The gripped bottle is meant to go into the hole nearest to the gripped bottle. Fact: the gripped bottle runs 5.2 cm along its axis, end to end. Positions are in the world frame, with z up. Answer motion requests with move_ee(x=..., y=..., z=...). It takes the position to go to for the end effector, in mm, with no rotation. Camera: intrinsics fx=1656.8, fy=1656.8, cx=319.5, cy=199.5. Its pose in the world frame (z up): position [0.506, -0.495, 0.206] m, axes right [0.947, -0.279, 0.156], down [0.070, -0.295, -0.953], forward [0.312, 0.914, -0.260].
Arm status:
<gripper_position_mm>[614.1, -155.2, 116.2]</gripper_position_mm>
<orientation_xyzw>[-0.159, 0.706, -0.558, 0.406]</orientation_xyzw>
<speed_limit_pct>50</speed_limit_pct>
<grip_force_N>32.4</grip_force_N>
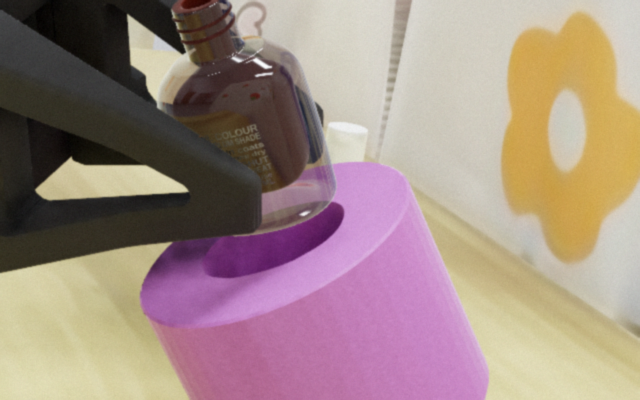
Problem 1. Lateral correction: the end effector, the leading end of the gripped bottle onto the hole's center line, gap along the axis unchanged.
move_ee(x=611.8, y=-152.0, z=114.7)
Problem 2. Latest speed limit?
50%
